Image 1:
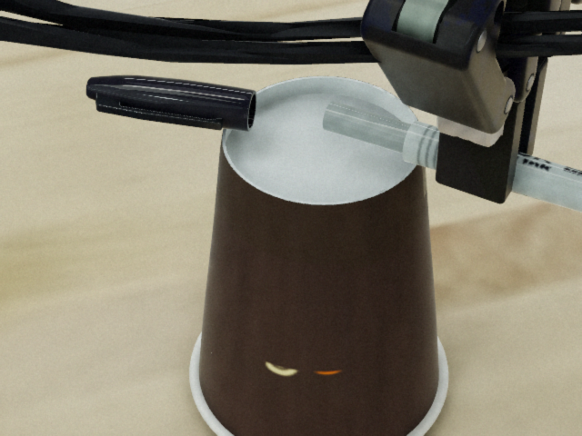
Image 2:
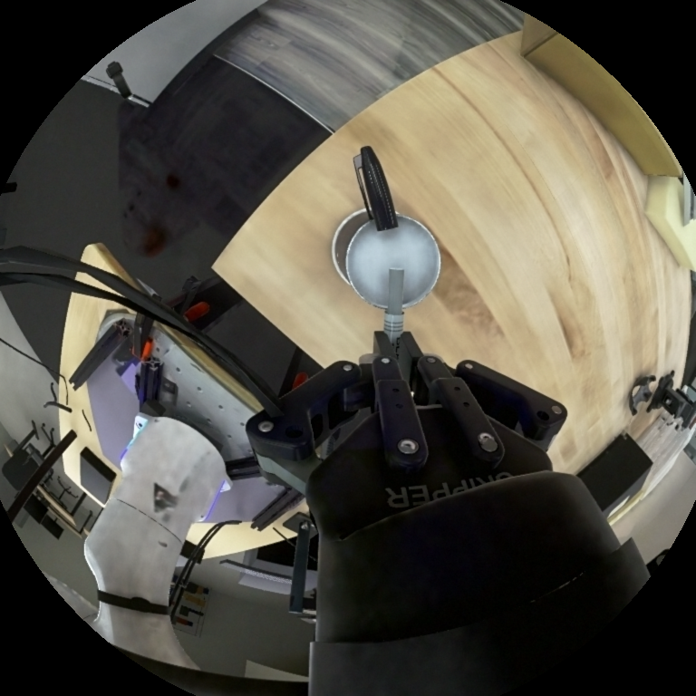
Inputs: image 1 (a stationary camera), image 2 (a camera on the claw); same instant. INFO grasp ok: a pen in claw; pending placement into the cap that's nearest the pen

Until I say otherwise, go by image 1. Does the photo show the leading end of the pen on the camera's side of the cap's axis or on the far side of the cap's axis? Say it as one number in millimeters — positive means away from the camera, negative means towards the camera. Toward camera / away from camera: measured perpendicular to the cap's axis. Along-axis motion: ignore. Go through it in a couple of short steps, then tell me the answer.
Image 1: leading end at (329, 115), cap at (252, 111)
Image 2: leading end at (396, 268), cap at (388, 229)
Let g be the gap along the axis, d the offset away from image 1's camera, and s the offset downward in image 1
s ≈ -1.9 mm
In image 1 it looks 22.8 mm out along the axis: 0.98 g + 0.17 d = 22.8
In image 2 it looks -0.3 mm across the axis (right is positive): 0.65 d - 0.76 s = -0.3
Solving: g = 23.7 mm, d = -2.7 mm
Final answer: -2.7

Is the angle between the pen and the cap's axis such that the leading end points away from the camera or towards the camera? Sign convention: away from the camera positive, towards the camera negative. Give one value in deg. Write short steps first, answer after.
If it were straight, the pen would be seen about 83° from end-on
It's seen about 70° from end-on
Its tail end leans 83 - 70 = 13° towards the camera, so its leading end points away from the camera
Final answer: 13

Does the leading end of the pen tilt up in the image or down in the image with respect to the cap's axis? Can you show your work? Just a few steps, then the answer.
Leading end at (329, 115)
50 mm back along its center line: (486, 162)
If it were straight, that would be at (497, 140)
The difference has a component of 23.5 px down in the image
At about 3.46 px/mm, that's 23.5 / 3.46 = 6.8 mm
Its tail end leans asin(6.8 / 50) = 8° that way, so its leading end points up in the image
Final answer: Up
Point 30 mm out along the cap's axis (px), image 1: (350, 125)
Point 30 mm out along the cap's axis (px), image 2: (399, 277)
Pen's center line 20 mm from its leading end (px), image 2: (395, 301)
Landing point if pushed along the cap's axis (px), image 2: (387, 229)
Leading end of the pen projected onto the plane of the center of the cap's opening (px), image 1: (251, 104)
